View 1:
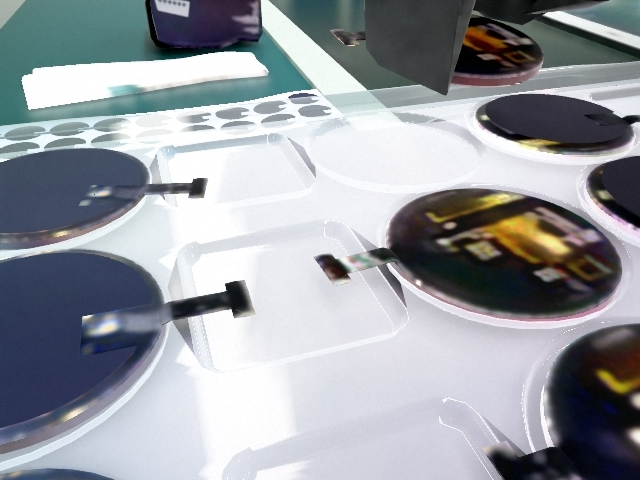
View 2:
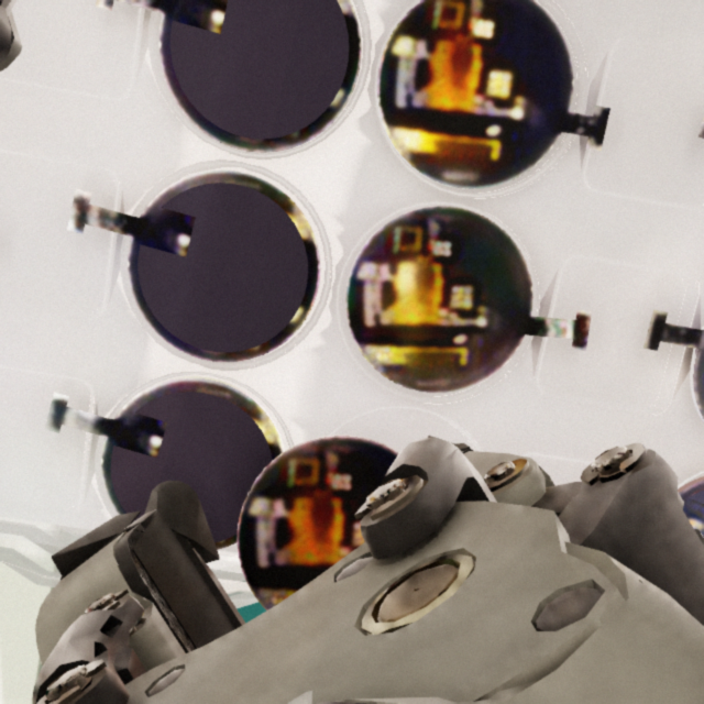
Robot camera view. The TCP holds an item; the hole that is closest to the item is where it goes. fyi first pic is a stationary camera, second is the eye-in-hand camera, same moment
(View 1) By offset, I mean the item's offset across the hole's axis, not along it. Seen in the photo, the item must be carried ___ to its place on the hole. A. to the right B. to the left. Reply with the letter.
B
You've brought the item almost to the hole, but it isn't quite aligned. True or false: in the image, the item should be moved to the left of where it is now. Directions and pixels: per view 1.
True
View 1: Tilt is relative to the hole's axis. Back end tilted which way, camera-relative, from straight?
Toward the camera.
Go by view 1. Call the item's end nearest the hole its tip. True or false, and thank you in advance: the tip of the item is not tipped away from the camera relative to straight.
False
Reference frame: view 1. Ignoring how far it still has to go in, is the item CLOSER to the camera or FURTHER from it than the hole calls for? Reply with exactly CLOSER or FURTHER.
FURTHER
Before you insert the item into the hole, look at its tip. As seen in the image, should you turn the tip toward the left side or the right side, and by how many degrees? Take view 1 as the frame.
The right side, 6 degrees
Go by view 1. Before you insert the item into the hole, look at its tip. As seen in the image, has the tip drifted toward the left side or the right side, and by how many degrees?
The left side, 6 degrees
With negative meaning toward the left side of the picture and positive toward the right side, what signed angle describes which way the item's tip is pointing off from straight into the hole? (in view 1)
-6°
